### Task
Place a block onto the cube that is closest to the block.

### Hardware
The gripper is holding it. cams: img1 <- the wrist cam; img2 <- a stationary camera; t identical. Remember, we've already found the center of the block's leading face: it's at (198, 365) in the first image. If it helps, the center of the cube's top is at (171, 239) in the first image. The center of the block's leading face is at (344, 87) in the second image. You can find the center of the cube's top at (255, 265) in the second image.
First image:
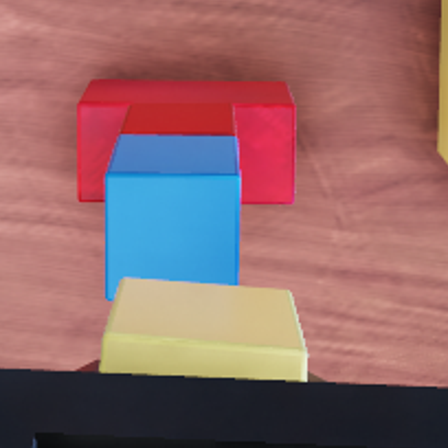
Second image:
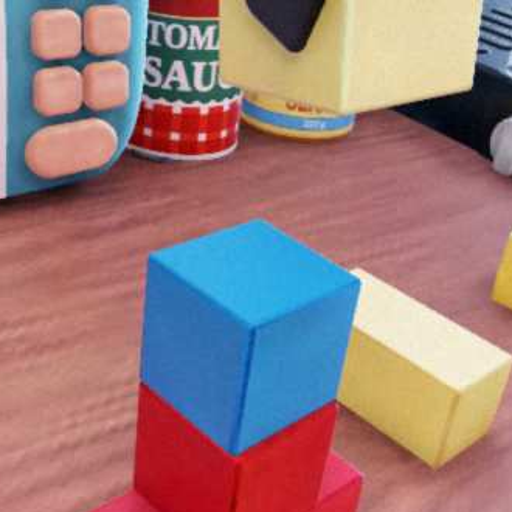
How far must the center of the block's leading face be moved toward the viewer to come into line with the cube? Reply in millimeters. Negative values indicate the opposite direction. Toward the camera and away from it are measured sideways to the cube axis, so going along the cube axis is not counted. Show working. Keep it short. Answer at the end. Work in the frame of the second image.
The second image: leading end at (344, 87), cube at (255, 265)
The first image: leading end at (198, 365), cube at (171, 239)
Let g be the gap along the axis, d the offset away from the second image's camera, and s the offset to the right in the second image
s ≈ 10.0 mm
In the second image it looks 30.7 mm out along the axis: 0.87 g + 0.5 d - 0.02 s = 30.7
In the first image it looks 20.7 mm out along the axis: 0.38 g - 0.65 d + 0.65 s = 20.7
Solving: g = 36.0 mm, d = -0.8 mm
Answer: -0.8
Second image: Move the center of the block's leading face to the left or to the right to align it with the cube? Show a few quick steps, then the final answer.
Leading end at (344, 87), cube at (255, 265)
Gap along the axis ≈ 35.9 mm
Pushed straight on, it lands at (309, 276)
Its miss has a component of 54.4 px to the right
Scale that way ≈ 5.45 px/mm
Offset = 54.4 / 5.45 = 10.0 mm
Answer: Left
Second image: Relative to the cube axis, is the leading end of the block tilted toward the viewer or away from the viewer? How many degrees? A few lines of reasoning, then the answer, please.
If it were straight, the block would be seen about 73° from end-on
It's seen about 78° from end-on
Its rear end leans 78 - 73 = 5° away from the viewer, so its leading end points toward the viewer
Answer: Toward, 5°
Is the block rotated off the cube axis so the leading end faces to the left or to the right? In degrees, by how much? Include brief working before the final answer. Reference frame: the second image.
Leading end at (344, 87)
10 mm back along its center line: (347, 23)
If it were straight, that would be at (355, 25)
The difference has a component of 7.4 px to the left
At about 6.4 px/mm, that's 7.4 / 6.4 = 1.2 mm
Its rear end leans asin(1.2 / 10) = 7° that way, so its leading end points to the right
Answer: Right, 7°
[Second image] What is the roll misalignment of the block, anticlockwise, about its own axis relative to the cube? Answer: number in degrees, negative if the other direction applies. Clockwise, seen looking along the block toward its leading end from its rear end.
-3
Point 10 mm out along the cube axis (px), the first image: (170, 259)
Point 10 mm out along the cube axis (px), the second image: (263, 217)
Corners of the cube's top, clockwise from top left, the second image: (144, 252), (259, 215), (366, 279), (251, 328)
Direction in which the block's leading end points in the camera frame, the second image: [-0.02, 0.91, 0.41]
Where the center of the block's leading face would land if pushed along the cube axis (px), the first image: (199, 275)
